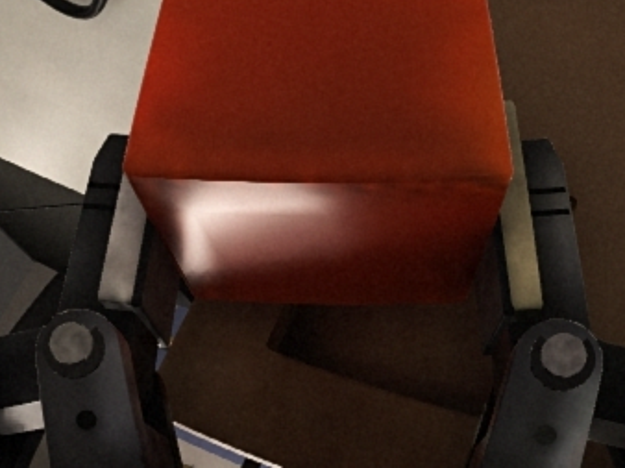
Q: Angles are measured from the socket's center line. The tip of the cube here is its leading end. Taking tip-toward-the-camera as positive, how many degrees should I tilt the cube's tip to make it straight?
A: -2 degrees
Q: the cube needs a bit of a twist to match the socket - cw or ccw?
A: cw
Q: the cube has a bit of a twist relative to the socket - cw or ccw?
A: ccw
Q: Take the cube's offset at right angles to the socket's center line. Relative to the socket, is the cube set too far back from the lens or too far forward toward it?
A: Too far back from the lens, 11.3 mm.
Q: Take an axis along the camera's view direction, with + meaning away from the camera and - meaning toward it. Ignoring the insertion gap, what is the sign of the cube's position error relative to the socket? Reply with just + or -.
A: +
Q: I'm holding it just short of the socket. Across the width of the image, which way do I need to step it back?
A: To the right.
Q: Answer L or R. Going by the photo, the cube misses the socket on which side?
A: L
